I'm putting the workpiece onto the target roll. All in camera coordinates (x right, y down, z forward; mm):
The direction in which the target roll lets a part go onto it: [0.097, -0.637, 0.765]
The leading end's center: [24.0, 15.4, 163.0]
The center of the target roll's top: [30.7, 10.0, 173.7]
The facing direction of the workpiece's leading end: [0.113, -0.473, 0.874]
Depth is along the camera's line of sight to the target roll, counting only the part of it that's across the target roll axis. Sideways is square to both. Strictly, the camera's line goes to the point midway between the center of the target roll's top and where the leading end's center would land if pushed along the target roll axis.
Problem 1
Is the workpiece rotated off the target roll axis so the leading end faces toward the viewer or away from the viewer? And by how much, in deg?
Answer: away, 11°

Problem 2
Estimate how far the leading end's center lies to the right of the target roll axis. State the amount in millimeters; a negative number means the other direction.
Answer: -5

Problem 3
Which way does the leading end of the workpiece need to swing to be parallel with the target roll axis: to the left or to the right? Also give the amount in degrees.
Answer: 0°

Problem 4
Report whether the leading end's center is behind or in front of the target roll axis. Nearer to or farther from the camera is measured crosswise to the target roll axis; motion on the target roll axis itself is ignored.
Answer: in front
